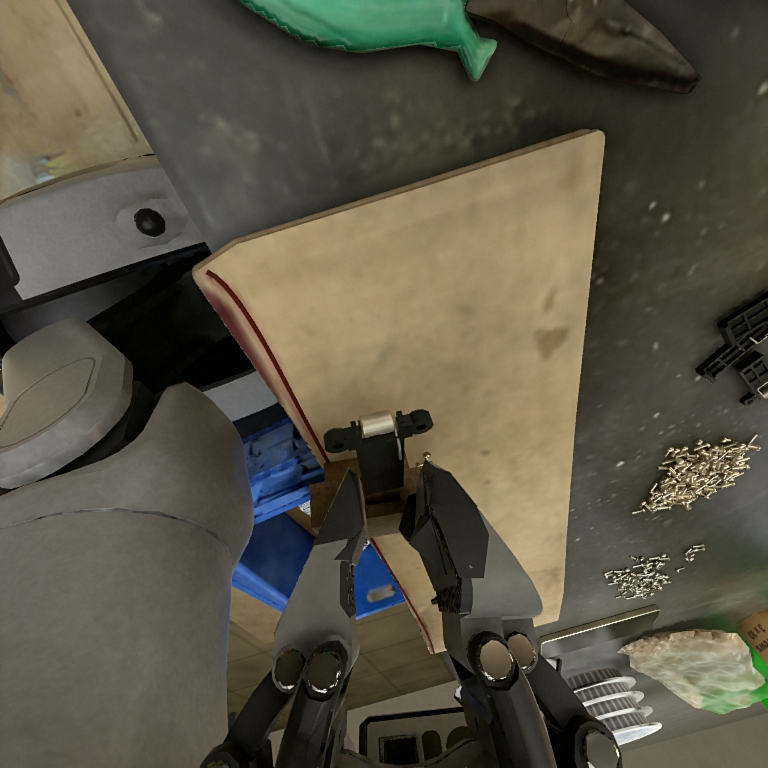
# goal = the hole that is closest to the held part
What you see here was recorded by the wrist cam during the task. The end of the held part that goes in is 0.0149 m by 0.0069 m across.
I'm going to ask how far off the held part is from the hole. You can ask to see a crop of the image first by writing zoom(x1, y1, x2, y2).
zoom(320, 400, 430, 510)
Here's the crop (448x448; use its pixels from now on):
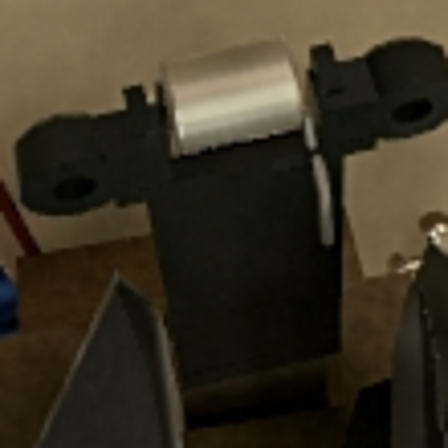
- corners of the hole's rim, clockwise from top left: x=165, y=343, x=330, y=316, x=346, y=404, x=176, y=432
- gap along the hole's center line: 1.02 cm
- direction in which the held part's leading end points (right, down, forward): [0.03, 0.61, 0.79]
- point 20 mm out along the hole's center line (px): x=248, y=310

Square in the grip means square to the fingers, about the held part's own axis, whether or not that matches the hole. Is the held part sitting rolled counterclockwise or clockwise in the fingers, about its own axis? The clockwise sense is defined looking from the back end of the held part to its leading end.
counterclockwise

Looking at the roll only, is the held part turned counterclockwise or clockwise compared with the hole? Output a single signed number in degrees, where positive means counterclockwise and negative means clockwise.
+5
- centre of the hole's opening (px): x=255, y=373
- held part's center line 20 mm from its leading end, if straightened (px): x=248, y=271
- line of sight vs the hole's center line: 16 deg
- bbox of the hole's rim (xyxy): [165, 316, 346, 432]

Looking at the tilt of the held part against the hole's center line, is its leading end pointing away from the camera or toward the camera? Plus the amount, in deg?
toward, 5 deg
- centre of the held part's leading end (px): x=255, y=343
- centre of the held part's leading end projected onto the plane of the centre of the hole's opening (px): x=258, y=373
